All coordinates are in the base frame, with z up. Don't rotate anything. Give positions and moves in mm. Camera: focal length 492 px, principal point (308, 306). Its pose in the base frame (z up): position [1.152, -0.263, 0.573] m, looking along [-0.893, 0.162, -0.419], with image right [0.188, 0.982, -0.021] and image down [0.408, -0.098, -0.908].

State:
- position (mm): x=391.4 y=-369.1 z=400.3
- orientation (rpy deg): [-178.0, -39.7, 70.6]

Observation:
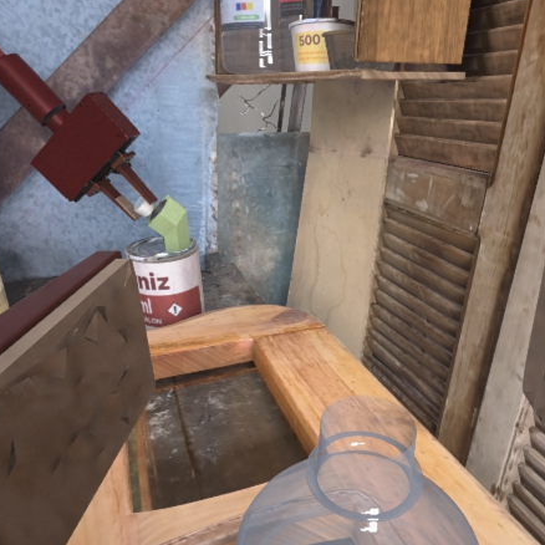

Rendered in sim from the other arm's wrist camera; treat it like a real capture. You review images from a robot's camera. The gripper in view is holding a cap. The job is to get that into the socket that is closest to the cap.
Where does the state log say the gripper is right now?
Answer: x=391.4 y=-369.1 z=400.3

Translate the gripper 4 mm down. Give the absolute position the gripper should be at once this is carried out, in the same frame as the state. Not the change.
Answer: x=391.4 y=-369.1 z=396.3
